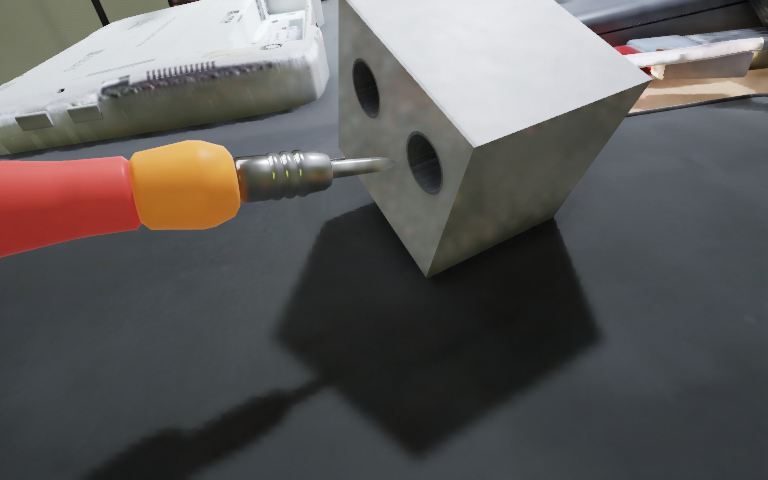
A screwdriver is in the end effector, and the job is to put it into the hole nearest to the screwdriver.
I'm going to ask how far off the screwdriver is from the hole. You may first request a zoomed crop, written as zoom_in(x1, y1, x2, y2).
zoom_in(170, 60, 450, 340)
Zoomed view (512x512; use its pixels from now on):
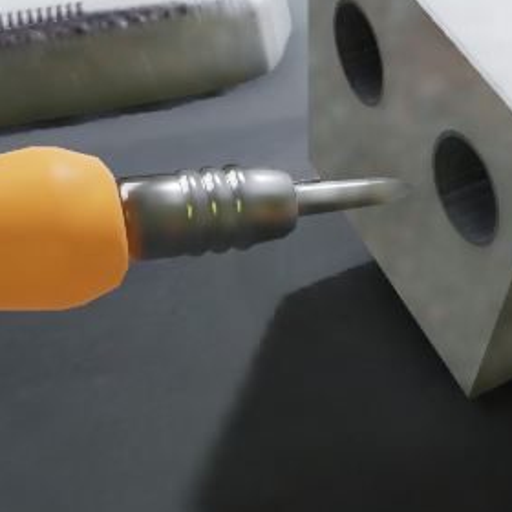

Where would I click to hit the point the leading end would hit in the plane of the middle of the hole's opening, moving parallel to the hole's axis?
[449, 173]

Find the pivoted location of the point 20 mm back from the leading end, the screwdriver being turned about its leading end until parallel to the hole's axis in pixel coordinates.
[262, 242]

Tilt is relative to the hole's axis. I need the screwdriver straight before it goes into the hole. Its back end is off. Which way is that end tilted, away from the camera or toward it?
Toward the camera.

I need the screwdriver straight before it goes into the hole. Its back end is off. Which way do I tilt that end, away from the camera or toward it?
Away from the camera.

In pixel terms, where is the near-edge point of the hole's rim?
[490, 180]

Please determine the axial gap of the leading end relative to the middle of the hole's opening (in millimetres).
5.8 mm

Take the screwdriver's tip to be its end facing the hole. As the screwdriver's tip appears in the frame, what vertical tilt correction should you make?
Tip tilted up

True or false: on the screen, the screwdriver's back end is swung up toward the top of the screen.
True

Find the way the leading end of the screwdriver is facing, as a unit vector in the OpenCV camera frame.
[0.90, -0.17, 0.39]

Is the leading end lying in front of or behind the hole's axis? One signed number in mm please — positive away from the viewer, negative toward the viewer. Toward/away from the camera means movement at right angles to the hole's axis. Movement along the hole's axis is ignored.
2.1

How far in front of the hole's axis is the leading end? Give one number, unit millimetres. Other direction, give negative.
-2.1

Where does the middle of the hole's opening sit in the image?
[464, 189]

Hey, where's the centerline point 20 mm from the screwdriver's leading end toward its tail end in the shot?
[254, 205]

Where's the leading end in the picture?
[410, 187]
